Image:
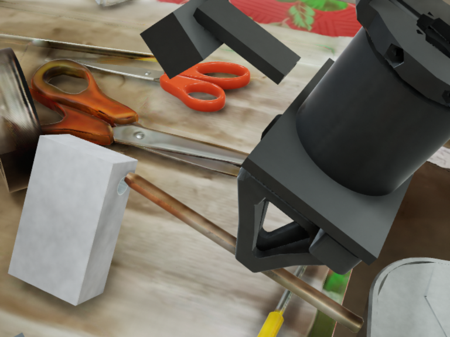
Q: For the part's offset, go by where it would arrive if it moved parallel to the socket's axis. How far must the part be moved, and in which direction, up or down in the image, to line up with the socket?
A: 6 mm down

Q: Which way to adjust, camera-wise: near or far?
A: Far.

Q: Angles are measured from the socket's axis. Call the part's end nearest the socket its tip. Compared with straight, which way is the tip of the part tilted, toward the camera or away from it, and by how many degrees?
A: Toward the camera, 12°

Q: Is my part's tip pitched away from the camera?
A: No.

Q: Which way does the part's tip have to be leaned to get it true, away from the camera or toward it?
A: Away

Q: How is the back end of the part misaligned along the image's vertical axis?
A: Tilted down

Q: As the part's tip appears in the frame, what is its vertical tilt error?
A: Tip tilted up

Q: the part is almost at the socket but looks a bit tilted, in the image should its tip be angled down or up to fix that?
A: its tip should be angled down.
